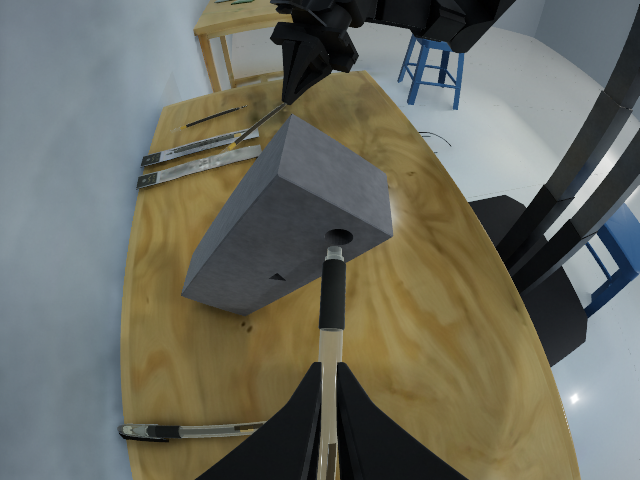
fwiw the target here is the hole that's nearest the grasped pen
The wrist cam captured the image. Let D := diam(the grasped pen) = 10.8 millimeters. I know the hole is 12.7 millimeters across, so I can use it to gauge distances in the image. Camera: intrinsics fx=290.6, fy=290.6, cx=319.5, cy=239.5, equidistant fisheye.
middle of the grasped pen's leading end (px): (334, 249)
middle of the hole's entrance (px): (338, 237)
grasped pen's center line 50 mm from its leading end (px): (330, 360)
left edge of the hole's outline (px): (324, 236)
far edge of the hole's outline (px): (338, 245)
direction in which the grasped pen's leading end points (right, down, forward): [0.05, -0.90, 0.44]
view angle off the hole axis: 56.3°
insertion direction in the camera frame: [0.06, -0.84, 0.54]
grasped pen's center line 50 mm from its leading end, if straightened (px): (329, 359)
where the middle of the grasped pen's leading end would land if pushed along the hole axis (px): (334, 246)
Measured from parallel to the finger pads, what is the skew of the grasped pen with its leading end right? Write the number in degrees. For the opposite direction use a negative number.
2.6
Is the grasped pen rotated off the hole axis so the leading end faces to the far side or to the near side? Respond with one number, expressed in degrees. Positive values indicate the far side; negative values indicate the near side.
-6.8
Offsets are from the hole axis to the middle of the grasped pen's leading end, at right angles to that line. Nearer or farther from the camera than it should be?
farther
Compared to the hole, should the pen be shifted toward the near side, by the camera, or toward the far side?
Toward the near side, 7.4 mm.
